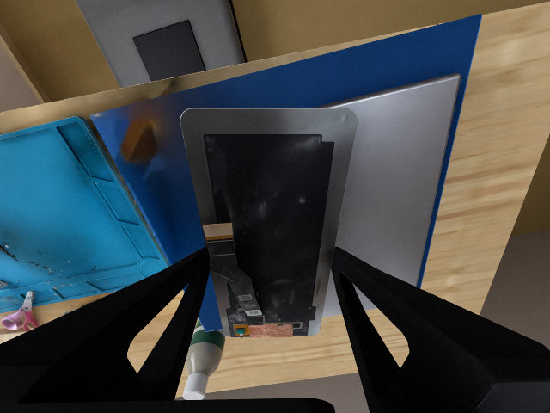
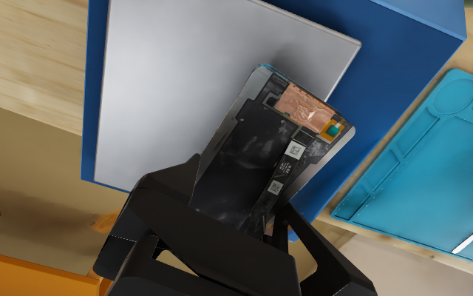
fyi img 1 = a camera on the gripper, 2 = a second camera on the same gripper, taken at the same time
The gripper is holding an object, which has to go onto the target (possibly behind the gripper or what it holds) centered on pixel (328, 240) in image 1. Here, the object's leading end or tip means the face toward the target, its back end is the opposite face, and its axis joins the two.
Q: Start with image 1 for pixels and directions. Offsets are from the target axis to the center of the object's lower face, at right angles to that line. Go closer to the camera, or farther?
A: Farther.
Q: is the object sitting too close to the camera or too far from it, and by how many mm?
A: too close to the camera, 21 mm
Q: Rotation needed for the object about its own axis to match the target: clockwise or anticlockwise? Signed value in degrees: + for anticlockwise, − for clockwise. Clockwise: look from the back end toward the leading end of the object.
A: 10
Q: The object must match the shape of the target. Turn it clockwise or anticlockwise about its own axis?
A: Anticlockwise
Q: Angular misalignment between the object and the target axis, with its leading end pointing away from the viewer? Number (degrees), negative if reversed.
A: -1
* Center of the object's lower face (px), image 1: (271, 256)
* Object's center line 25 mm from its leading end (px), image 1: (271, 292)
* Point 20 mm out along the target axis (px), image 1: (337, 258)
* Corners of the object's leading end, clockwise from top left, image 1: (179, 107), (358, 108), (318, 333), (225, 335)
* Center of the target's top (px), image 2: (200, 127)
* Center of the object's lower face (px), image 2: (240, 184)
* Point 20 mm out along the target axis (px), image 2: (194, 139)
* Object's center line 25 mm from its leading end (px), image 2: (239, 209)
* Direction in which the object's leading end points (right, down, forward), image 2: [0.05, -0.50, 0.86]
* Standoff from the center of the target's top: 28 mm
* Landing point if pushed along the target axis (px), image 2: (242, 162)
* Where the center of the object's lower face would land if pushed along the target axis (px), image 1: (270, 231)
